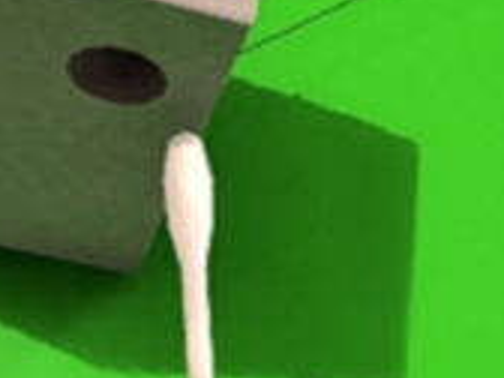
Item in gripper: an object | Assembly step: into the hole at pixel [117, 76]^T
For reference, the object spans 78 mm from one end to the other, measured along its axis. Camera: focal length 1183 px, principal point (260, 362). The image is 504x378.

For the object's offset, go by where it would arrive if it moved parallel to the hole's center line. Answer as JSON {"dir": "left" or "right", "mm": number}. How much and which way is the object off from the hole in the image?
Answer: {"dir": "right", "mm": 8}

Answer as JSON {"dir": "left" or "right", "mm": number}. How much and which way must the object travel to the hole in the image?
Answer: {"dir": "left", "mm": 8}

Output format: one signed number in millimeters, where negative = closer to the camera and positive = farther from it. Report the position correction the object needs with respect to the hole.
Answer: -6

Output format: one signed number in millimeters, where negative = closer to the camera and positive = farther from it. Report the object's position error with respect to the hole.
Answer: 6

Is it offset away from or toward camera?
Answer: Away

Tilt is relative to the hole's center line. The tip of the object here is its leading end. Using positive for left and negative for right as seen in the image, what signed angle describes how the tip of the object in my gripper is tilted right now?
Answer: 11°
